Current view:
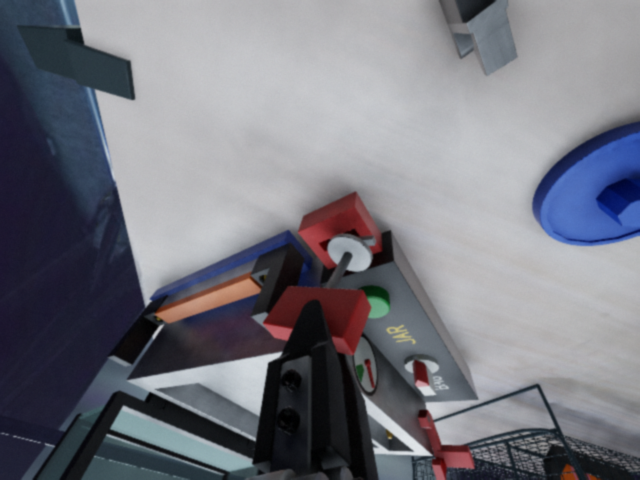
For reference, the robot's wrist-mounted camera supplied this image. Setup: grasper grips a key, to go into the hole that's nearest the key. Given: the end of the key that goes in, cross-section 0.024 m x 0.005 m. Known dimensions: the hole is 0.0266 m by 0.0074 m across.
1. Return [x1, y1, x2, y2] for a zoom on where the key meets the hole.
[290, 180, 430, 320]
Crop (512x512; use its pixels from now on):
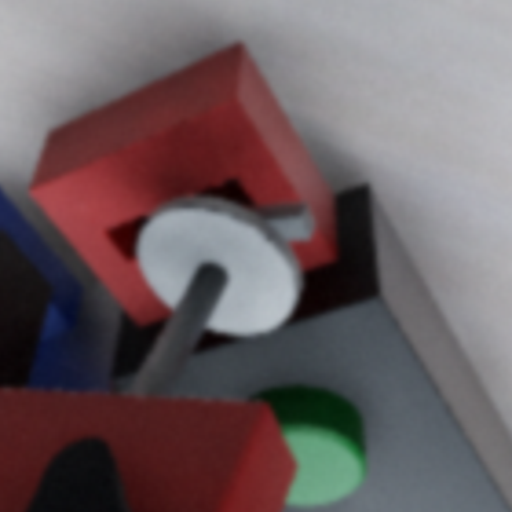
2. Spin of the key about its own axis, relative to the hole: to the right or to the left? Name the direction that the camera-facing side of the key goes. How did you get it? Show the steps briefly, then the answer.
Across its leading end, its midline runs from x=184, y=218 to x=313, y=208
Matched to the hole, that would run from x=188, y=224 to x=310, y=201
So it's rolled about 7° to the right
Answer: Right
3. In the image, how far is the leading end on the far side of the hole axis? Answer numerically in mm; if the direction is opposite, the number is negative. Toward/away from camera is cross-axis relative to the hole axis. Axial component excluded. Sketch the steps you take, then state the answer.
Leading end at x=246, y=213, hole at x=179, y=221
Gap along the axis ≈ 8.3 mm
Pushed straight in, it lands at x=248, y=182
Its miss has a component of 45.6 px nearer to the camera
Scale that way ≈ 4.49 px/mm
Offset = 45.6 / 4.49 = 10.2 mm
Answer: -10.2
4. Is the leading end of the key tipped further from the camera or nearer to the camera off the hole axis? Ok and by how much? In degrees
3° nearer
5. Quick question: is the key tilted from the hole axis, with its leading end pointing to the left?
No
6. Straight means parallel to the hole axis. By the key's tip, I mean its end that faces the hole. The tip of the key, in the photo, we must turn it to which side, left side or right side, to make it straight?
left
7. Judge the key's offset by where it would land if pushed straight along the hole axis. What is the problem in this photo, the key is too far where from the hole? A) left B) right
B
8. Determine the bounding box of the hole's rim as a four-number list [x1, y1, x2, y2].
[104, 179, 257, 260]
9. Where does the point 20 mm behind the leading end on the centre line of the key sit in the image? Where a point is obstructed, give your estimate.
x=201, y=296
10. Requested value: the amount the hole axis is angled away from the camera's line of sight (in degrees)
40
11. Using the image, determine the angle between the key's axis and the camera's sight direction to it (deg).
45
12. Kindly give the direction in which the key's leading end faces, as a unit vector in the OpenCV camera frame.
[0.43, -0.62, 0.65]
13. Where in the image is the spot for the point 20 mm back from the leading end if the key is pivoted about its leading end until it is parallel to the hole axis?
x=241, y=300
